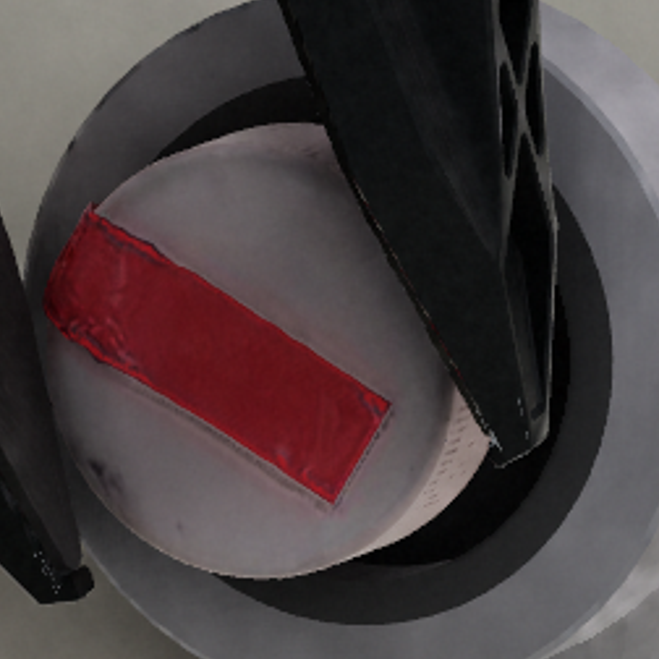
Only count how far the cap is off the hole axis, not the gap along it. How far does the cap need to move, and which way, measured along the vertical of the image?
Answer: 1.9 mm toward the bottom
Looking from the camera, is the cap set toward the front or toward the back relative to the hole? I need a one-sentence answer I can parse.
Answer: It is set toward the back.
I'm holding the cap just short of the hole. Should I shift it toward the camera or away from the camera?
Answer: I should shift it toward the camera.
